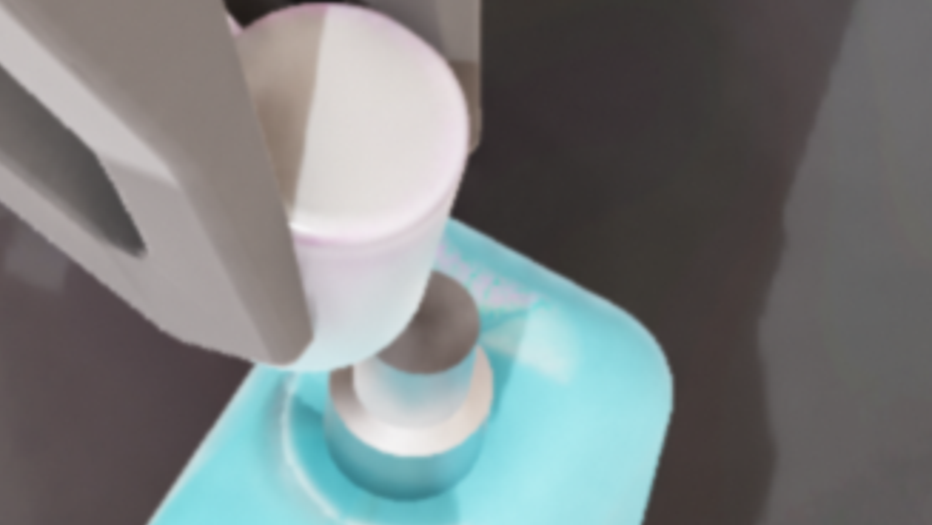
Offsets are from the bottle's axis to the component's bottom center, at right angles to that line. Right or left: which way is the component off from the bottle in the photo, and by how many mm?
Left, 10.5 mm
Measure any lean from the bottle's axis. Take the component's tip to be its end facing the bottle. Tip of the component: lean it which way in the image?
Right
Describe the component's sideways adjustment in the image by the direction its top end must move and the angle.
Left, 4.3°
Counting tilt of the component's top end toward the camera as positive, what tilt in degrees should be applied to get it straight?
-1.6°
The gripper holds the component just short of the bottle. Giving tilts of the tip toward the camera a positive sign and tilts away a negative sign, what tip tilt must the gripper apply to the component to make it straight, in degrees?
+1.6°
